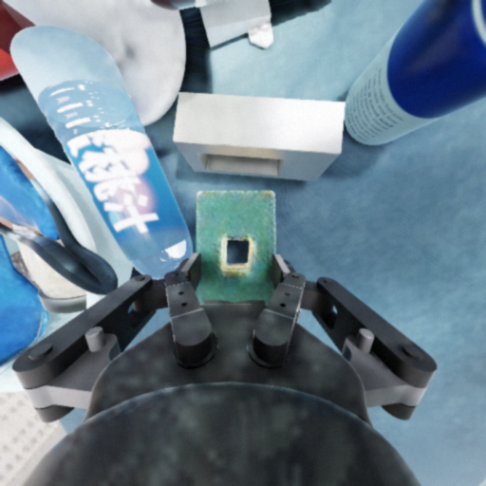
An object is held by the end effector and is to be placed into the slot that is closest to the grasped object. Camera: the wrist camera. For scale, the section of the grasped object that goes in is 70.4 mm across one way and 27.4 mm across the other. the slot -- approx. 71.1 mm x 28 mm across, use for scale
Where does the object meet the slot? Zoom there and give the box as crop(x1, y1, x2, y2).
crop(110, 100, 340, 330)
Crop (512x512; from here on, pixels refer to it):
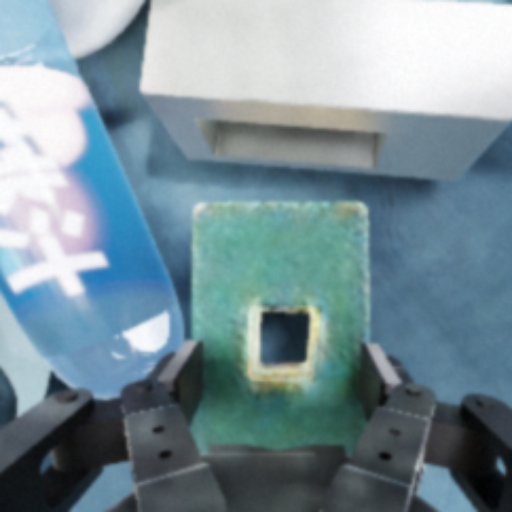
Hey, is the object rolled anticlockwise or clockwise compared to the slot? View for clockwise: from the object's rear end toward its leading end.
Clockwise
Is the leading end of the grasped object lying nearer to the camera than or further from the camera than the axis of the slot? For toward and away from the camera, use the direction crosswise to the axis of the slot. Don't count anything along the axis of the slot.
Further
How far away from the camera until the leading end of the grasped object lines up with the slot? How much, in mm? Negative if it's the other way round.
-10
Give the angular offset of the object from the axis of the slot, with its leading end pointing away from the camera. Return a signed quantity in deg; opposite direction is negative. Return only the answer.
-4
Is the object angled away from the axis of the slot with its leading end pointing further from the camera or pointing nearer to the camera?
Nearer
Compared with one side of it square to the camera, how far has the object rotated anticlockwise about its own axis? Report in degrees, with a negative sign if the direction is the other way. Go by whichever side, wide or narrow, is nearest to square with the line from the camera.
1
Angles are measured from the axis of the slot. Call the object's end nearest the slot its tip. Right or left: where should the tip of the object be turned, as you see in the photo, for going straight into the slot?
right
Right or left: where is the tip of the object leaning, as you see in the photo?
left
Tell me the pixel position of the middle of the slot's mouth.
[292, 145]
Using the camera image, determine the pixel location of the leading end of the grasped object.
[282, 208]
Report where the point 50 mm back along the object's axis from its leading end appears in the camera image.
[282, 325]
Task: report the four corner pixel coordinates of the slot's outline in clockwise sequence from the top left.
[194, 118], [388, 133], [375, 168], [213, 155]
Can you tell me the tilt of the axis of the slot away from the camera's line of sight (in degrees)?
63°
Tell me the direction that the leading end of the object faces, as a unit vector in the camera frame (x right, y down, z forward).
[0.00, -1.00, -0.04]
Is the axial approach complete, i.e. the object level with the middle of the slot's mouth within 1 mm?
No
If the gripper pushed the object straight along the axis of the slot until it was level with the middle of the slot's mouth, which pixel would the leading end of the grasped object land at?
[287, 157]
